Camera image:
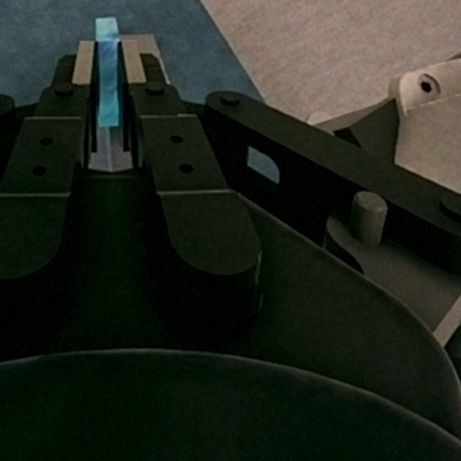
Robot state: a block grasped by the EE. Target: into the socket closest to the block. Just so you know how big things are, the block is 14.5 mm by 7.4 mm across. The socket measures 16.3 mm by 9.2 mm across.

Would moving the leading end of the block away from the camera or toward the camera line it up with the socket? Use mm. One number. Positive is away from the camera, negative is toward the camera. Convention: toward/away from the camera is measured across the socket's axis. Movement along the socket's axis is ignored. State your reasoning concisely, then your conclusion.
Leading end at (107, 113), socket at (129, 132)
Gap along the axis ≈ 4.2 mm
Pushed straight in, it lands at (107, 121)
Its miss has a component of 10.2 px away from the camera
Scale that way ≈ 1.61 px/mm
Offset = 10.2 / 1.61 = 6.3 mm
Answer: -6.3
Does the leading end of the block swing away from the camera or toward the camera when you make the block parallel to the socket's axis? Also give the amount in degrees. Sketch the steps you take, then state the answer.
Leading end at (107, 113)
30 mm back along its center line: (107, 55)
If it were straight, that would be at (106, 49)
The difference has a component of 5.1 px toward the camera
At about 1.33 px/mm, that's 5.1 / 1.33 = 3.8 mm
Its rear end leans asin(3.8 / 30) = 7° that way, so its leading end points away from the camera
Answer: 7 degrees toward
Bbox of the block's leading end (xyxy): [97, 100, 118, 127]
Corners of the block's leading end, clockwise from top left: (97, 101), (114, 100), (118, 126), (99, 127)
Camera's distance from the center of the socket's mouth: 18.5 cm
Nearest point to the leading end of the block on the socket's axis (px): (129, 123)
